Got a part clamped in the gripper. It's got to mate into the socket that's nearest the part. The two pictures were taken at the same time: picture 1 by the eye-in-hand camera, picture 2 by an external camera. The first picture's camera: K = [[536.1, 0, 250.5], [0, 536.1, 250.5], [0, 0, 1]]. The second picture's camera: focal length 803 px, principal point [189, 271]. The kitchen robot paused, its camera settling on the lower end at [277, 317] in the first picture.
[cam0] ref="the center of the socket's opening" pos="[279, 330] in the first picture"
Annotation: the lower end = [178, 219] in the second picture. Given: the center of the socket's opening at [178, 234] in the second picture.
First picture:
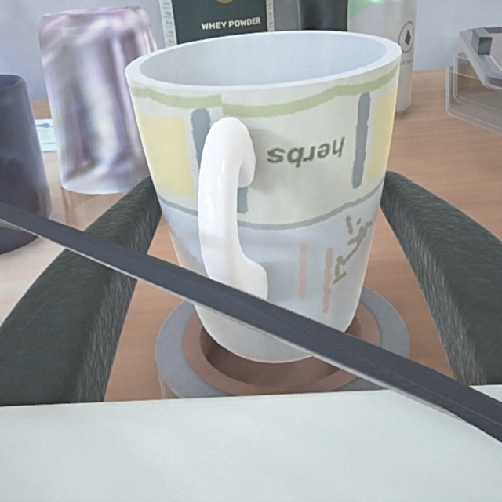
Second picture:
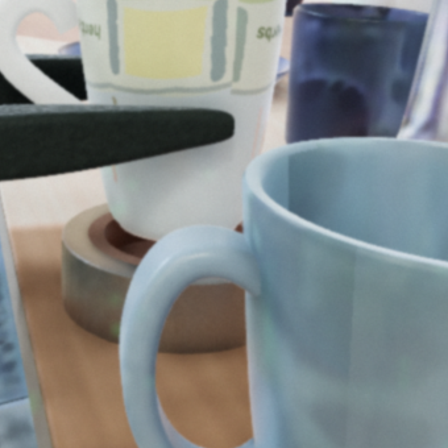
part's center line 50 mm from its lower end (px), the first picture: [269, 186]
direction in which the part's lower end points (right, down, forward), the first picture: [0.08, 0.86, 0.51]
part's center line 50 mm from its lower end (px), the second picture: [180, 87]
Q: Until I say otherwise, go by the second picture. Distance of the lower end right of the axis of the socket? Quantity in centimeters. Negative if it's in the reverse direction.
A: -0.03
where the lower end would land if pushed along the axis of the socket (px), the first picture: [278, 331]
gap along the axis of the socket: 0.58 cm
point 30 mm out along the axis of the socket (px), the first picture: [275, 256]
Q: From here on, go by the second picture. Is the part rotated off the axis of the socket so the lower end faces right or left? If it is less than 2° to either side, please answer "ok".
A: right
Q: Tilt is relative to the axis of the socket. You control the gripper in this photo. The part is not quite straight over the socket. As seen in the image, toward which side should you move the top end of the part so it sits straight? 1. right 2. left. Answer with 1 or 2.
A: 1
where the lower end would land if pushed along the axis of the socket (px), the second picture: [177, 234]
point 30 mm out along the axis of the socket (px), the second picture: [183, 158]
